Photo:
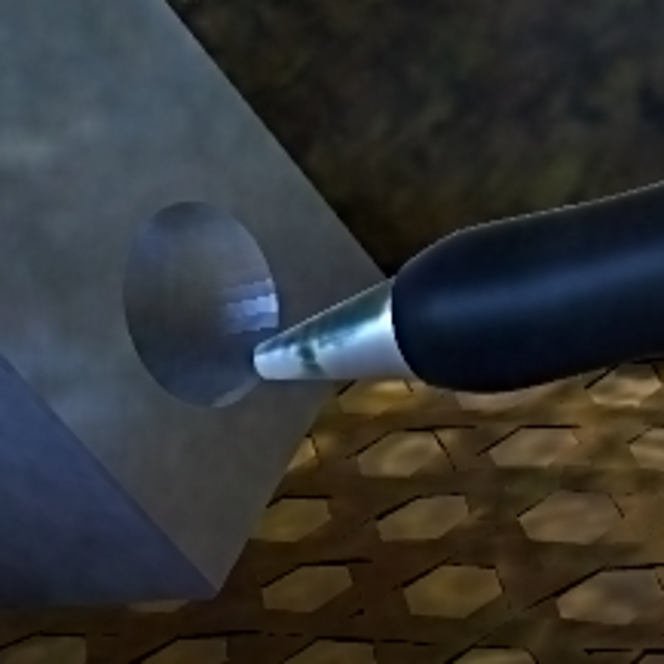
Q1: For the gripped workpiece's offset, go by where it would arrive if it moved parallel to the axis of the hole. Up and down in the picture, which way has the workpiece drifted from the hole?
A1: Down

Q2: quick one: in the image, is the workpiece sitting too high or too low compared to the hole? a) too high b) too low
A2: b

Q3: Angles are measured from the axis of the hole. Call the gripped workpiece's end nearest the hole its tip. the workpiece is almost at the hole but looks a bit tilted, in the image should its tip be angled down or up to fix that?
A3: its tip should be angled up.

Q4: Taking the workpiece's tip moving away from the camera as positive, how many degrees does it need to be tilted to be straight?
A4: 5.7°

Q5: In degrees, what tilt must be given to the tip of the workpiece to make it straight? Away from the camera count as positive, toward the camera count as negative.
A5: +5.7°

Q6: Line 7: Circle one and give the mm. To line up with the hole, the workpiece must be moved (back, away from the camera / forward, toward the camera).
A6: Back, away from the camera, 4.2 mm
